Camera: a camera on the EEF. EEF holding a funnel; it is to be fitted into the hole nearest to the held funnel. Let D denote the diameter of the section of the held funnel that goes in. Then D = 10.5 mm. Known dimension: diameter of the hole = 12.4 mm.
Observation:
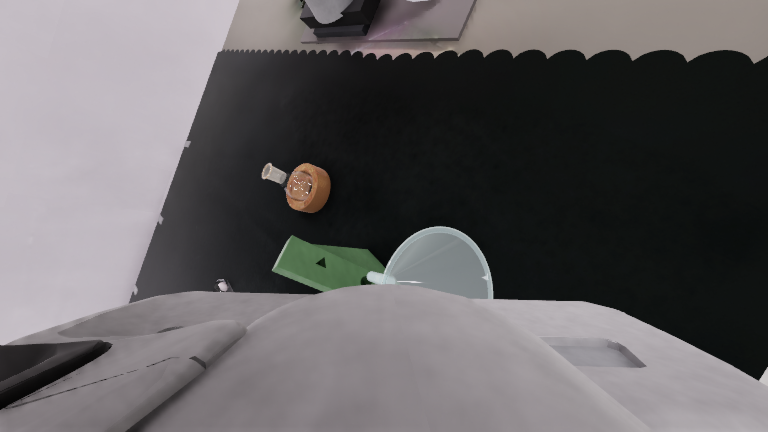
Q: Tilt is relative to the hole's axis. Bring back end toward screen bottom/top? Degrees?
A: Toward screen top, 14°

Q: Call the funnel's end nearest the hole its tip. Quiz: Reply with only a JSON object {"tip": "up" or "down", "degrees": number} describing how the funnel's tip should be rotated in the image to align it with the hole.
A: {"tip": "down", "degrees": 14}

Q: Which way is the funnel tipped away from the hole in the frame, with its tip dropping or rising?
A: rising

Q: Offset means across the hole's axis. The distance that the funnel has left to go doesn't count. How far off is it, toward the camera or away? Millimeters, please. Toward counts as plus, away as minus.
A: -5.6 mm

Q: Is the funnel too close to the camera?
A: No.

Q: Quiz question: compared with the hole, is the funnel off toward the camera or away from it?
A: Away from it

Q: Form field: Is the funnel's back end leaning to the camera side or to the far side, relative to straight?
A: The back end leans 7° to the camera side.

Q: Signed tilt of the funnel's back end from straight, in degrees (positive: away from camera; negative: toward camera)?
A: -7°

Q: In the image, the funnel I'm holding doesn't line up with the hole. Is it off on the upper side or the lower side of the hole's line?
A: upper
